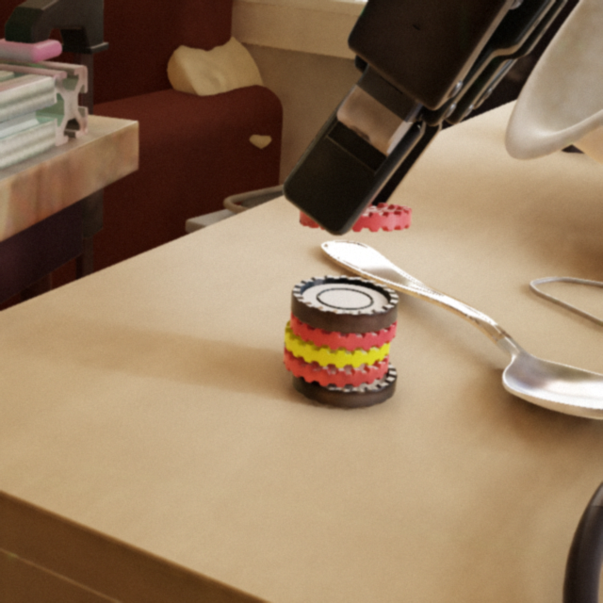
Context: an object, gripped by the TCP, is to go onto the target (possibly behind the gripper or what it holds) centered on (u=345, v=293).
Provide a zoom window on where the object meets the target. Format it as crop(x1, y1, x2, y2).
crop(270, 120, 510, 360)
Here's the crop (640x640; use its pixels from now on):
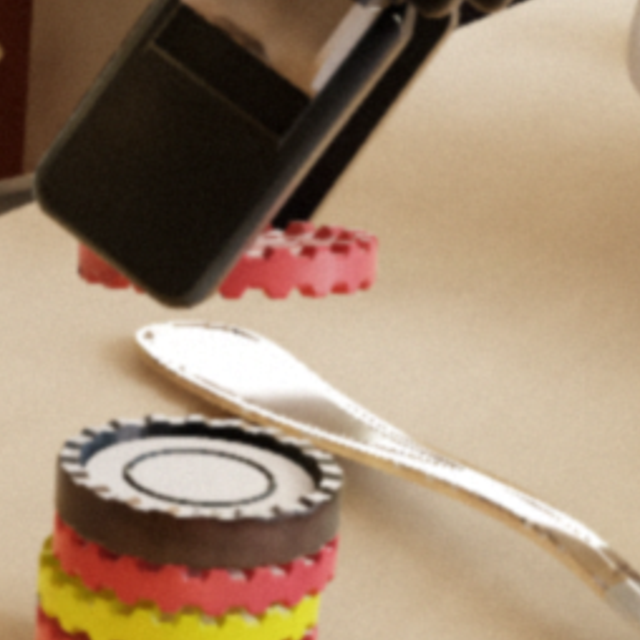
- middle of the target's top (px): (200, 463)
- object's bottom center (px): (226, 280)
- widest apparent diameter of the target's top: 290 px
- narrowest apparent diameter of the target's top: 102 px
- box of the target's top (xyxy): [57, 413, 346, 518]
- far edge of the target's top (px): (205, 414)
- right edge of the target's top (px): (346, 475)
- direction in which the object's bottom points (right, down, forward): [-0.02, 0.98, 0.19]
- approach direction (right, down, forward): [-0.07, 0.93, 0.36]
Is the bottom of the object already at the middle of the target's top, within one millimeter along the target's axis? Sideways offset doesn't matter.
no
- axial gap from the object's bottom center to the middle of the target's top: 21.7 mm
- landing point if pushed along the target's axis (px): (209, 468)
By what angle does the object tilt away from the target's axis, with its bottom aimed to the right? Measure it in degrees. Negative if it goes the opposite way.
3
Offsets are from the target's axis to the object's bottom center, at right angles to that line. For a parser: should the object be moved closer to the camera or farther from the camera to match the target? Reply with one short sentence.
It should be moved farther from the camera.
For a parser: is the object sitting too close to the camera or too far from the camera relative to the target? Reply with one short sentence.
It is too close to the camera.
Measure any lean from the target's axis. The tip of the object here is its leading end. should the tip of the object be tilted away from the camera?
yes
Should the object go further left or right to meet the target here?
left
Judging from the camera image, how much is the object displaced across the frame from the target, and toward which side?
1.1 mm toward the right
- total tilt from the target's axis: 11°
